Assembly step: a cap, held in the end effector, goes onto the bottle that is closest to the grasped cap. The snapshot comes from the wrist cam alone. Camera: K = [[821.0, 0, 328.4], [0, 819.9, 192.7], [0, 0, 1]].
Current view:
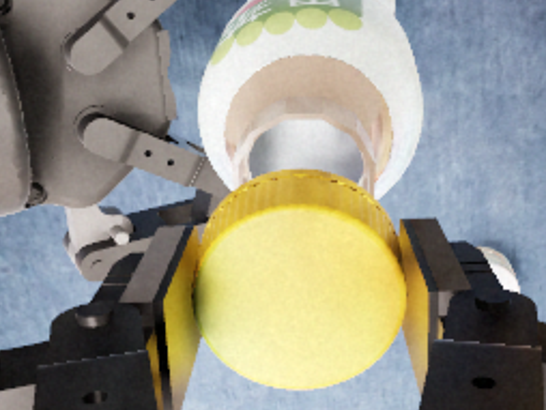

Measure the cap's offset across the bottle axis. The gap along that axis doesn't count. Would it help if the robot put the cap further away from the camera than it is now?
No
